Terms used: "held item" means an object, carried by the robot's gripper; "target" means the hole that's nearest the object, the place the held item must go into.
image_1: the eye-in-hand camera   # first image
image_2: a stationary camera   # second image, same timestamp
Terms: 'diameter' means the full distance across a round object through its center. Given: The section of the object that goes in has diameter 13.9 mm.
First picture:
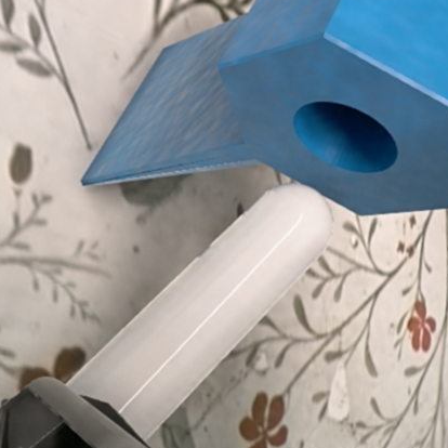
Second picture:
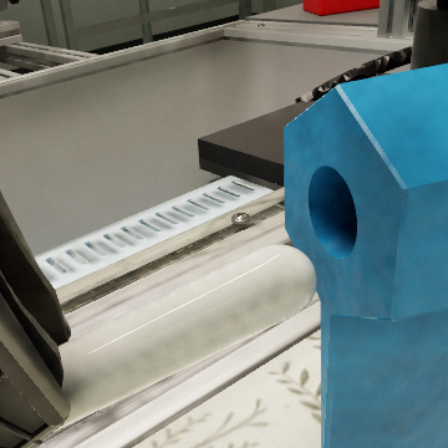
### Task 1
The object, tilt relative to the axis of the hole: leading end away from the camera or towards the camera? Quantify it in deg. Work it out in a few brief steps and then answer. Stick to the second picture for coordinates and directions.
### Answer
If it were straight, the object would be seen about 66° from end-on
It's seen about 84° from end-on
Its rear end leans 84 - 66 = 18° away from the camera, so its leading end points towards the camera
=> towards, 18°
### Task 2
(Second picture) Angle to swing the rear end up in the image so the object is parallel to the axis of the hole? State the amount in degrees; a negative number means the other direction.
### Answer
14
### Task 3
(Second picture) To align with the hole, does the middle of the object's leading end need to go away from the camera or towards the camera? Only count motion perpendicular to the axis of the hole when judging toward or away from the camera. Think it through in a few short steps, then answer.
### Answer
The second picture: leading end at [312, 264], hole at [330, 212]
The first picture: leading end at [320, 195], hole at [344, 138]
Let g be the gap along the axis, d the offset away from the second picture's camera, and s the offset downward in the second picture
s ≈ 8.3 mm
In the second picture it looks 4.8 mm out along the axis: 0.89 g + 0.45 d - 0.02 s = 4.8
In the first picture it looks 0.3 mm across the axis (right is positive): -0.99 d - 0.15 s = 0.3
Solving: g = 6.4 mm, d = -1.6 mm
=> away
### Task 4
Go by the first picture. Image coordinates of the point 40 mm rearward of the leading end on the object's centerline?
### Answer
[139, 378]
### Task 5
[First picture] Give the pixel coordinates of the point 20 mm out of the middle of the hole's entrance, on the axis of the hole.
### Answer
[295, 244]
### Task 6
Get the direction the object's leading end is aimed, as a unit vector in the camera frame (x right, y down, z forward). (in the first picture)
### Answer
[0.70, -0.68, 0.22]
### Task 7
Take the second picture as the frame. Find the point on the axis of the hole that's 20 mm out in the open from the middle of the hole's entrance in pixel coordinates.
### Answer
[226, 236]
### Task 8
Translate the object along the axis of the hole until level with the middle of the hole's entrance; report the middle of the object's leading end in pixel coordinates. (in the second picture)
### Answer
[345, 256]
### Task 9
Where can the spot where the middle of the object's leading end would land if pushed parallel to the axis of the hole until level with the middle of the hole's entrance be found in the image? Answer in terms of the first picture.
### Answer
[334, 165]
